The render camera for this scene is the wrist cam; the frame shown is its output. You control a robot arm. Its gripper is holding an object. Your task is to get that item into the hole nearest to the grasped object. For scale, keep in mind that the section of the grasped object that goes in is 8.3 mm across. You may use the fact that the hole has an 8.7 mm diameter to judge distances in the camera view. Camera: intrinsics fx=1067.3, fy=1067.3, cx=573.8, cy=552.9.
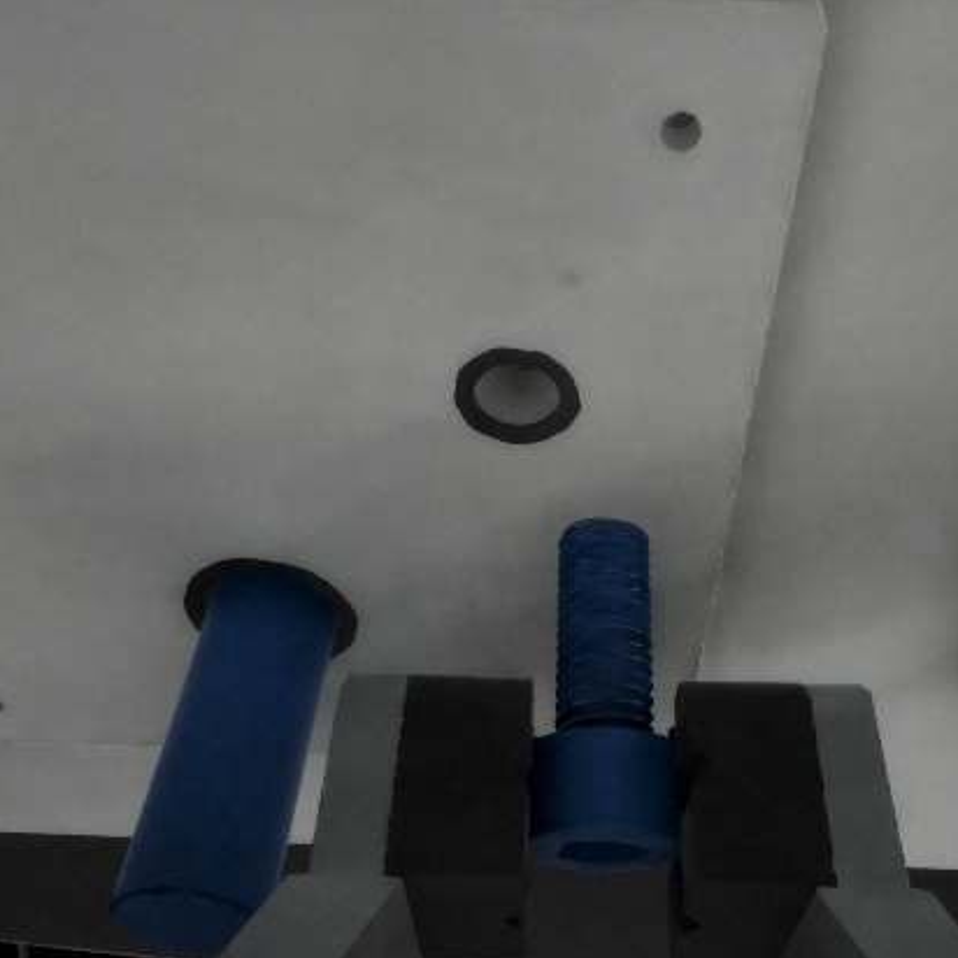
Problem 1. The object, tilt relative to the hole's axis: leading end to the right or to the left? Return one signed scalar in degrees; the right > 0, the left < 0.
-1
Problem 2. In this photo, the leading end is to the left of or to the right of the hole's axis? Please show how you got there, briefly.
Leading end at [604, 538], hole at [516, 398]
Gap along the axis ≈ 19.2 mm
Pushed straight in, it lands at [605, 401]
Its miss has a component of 88.7 px to the right
Scale that way ≈ 9.74 px/mm
Offset = 88.7 / 9.74 = 9.1 mm
Answer: Right
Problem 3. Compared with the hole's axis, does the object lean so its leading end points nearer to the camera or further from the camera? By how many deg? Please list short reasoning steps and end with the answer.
If it were straight, the object would be seen about 47° from end-on
It's seen about 59° from end-on
Its tail end leans 59 - 47 = 12° further from the camera, so its leading end points nearer to the camera
Answer: Nearer, 12°
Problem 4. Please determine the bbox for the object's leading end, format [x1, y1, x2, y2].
[558, 513, 649, 561]
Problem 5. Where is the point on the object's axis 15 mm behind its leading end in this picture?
[603, 691]
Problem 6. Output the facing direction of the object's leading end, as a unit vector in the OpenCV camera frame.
[0.02, -0.86, 0.51]
